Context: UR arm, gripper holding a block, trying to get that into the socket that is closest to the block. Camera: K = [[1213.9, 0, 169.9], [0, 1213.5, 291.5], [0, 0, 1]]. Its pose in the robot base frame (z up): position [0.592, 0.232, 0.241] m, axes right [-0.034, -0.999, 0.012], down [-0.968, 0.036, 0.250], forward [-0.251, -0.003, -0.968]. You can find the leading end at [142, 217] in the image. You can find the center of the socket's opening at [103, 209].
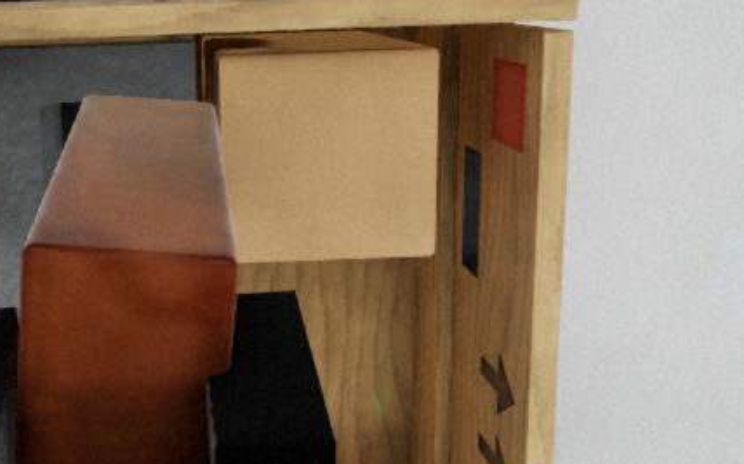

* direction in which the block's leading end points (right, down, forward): [0.01, -0.33, 0.94]
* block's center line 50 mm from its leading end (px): [124, 392]

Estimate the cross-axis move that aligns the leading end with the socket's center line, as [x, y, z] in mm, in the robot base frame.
[-3.4, 5.7, 0.0]

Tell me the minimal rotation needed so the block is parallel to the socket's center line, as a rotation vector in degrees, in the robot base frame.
[1, 5, 0]

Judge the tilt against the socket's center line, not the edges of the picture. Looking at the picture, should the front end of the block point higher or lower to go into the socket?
lower

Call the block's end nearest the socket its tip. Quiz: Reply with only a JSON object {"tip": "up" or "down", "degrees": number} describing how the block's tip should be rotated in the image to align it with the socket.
{"tip": "down", "degrees": 5}
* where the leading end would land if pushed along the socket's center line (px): [144, 183]
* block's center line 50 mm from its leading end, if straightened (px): [135, 341]

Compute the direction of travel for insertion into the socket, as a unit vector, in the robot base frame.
[0.00, 0.00, -1.00]
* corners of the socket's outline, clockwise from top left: [39, 103], [157, 99], [165, 309], [51, 313]

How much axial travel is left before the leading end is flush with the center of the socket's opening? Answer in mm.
Can't tell exactly from nearly end-on: probably 22 to 39 mm. A look from the side would settle it.

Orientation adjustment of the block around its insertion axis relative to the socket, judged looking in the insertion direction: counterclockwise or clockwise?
counterclockwise

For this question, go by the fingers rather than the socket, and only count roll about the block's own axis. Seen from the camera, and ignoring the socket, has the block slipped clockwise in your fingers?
Yes

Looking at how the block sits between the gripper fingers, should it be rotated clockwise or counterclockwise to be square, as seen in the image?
Counterclockwise
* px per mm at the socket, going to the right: 7.3

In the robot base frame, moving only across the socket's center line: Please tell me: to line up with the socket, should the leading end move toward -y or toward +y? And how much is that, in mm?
+y, 5.7 mm

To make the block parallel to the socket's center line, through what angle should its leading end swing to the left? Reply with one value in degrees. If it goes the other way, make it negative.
1

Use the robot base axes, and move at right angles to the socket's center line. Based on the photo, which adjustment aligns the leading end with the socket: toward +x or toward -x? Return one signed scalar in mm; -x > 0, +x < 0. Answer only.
3.4

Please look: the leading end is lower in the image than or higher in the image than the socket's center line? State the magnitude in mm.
higher, 3.6 mm

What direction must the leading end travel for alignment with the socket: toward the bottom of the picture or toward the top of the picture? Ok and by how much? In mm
down, 3.6 mm
